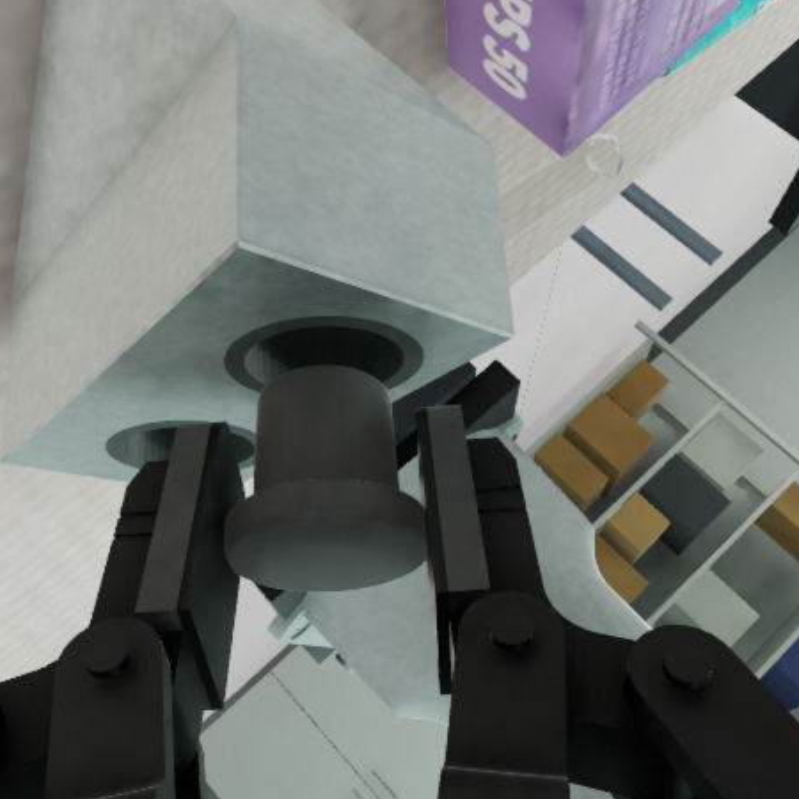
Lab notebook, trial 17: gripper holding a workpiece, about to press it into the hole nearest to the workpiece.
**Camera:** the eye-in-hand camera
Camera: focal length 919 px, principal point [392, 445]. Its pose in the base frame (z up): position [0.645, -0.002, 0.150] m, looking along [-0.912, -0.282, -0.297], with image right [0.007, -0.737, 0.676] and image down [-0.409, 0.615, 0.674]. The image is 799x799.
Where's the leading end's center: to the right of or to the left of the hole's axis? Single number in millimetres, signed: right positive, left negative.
-0.3

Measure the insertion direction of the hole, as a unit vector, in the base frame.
[0.08, -0.63, -0.77]

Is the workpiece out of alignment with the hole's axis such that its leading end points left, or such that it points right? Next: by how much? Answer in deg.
0 deg

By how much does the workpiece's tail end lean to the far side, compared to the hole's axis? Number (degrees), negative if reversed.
-9

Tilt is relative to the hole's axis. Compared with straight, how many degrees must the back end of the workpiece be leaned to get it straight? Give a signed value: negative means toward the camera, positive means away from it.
+9°

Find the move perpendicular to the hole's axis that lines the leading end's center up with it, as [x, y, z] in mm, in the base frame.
[-0.2, -0.2, 0.2]
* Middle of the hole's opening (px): [324, 362]
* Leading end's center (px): [324, 398]
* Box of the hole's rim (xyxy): [244, 326, 404, 394]
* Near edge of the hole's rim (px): [323, 326]
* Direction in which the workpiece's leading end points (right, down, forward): [-0.06, -0.87, 0.48]
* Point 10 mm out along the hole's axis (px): [326, 420]
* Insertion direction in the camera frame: [-0.06, -0.94, 0.34]
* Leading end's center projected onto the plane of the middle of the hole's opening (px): [323, 362]
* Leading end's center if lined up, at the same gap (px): [326, 398]
